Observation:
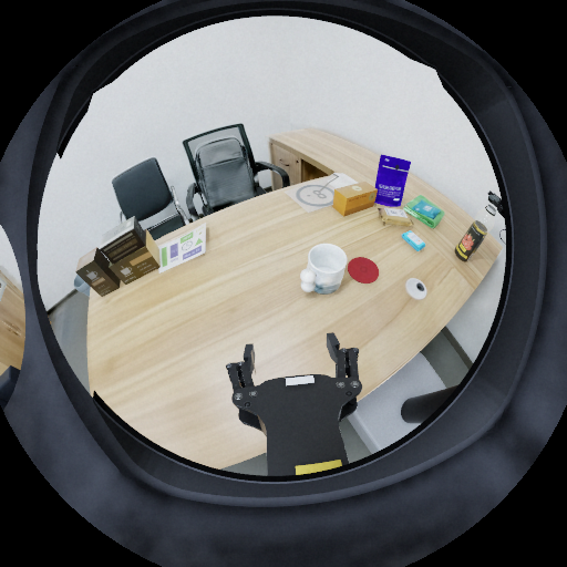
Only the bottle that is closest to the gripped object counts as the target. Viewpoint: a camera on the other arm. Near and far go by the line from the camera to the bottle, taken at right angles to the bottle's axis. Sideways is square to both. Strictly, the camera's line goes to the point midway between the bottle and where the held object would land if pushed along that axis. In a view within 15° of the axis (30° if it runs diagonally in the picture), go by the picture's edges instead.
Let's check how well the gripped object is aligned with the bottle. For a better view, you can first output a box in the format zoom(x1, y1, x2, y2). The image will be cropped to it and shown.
zoom(447, 150, 567, 270)
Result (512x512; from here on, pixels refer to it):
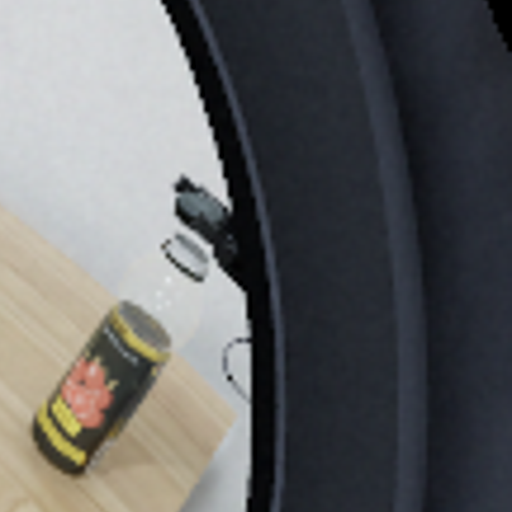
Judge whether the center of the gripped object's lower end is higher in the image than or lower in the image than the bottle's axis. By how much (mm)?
Can't tell exactly from this view: probably between 15 mm higher and 0 mm. I'd look again from closer, or from another side.
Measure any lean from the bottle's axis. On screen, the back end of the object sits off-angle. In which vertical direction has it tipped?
Up
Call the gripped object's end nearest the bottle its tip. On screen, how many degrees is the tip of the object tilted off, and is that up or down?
13°, down
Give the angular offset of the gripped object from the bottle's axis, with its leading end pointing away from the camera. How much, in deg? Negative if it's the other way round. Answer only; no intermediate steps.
13
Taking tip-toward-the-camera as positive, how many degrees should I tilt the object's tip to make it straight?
13 degrees
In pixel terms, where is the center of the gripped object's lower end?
[197, 219]
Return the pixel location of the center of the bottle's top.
[192, 247]
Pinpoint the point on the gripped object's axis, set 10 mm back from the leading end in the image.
[200, 208]
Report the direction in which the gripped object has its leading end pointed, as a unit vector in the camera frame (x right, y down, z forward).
[0.36, 0.58, 0.73]
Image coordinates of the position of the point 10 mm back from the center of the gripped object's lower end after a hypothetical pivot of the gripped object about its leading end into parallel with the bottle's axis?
[203, 209]
